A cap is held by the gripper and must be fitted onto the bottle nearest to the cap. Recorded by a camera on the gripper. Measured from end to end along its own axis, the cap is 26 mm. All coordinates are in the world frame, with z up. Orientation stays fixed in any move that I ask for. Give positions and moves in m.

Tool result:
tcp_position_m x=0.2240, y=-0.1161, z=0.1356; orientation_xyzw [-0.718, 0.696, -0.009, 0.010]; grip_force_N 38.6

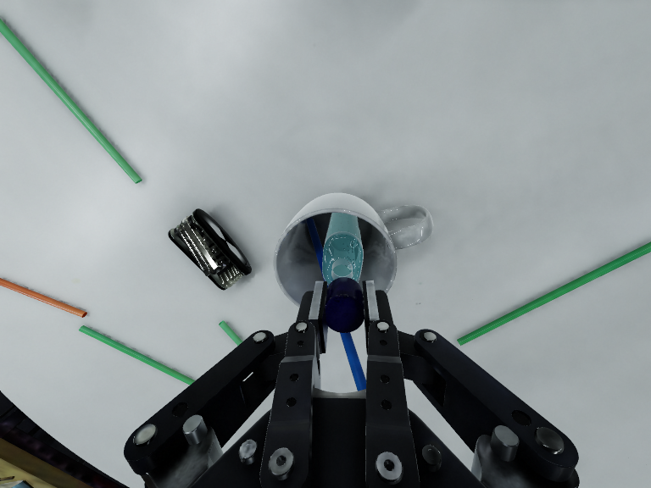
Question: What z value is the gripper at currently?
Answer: 0.1356 m

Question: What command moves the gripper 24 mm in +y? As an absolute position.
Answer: x=0.2240, y=-0.0921, z=0.1356

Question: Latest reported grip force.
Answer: 38.6 N

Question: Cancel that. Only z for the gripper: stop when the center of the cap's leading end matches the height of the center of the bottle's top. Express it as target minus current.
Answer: x=0.0000, y=0.0000, z=-0.0342
